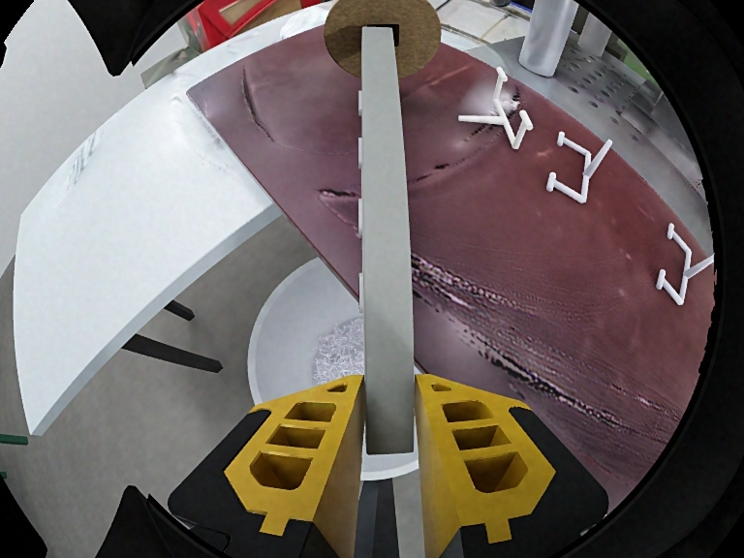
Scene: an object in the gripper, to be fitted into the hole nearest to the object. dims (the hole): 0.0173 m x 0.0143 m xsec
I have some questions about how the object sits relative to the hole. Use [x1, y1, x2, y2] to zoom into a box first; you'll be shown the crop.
[310, 0, 430, 120]
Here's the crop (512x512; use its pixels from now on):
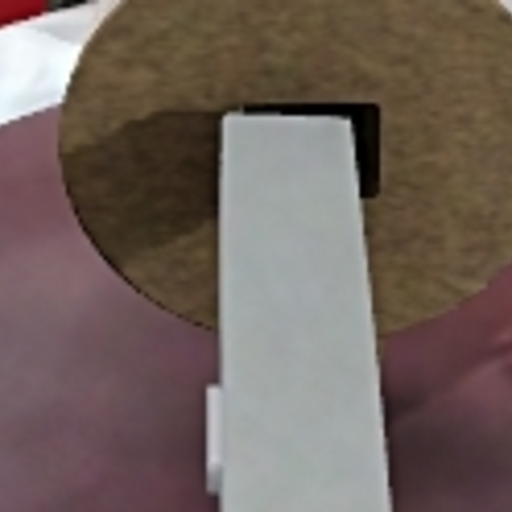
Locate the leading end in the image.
(284, 151)
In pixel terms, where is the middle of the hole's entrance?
(311, 151)
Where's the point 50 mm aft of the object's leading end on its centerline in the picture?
(297, 425)
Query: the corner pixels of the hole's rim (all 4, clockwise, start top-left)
(239, 105), (380, 103), (379, 198), (244, 200)
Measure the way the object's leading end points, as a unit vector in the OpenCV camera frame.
[-0.02, -0.99, 0.16]
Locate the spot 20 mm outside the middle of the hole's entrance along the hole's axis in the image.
(318, 210)
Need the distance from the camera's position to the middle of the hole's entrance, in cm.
18.0 cm
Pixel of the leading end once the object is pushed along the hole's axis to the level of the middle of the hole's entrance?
(282, 130)
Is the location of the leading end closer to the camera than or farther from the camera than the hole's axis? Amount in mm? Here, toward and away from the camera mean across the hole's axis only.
closer, 3.6 mm
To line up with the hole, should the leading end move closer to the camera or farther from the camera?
farther
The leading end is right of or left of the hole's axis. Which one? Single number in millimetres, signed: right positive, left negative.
-3.3
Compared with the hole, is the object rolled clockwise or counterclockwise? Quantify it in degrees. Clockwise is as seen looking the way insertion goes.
clockwise, 5°
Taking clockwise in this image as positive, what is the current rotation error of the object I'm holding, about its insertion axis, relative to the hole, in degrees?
+5°
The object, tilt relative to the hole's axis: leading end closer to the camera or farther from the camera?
closer
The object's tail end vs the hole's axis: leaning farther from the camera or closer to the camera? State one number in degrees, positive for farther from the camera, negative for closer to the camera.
13
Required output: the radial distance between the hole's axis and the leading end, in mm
4.8 mm
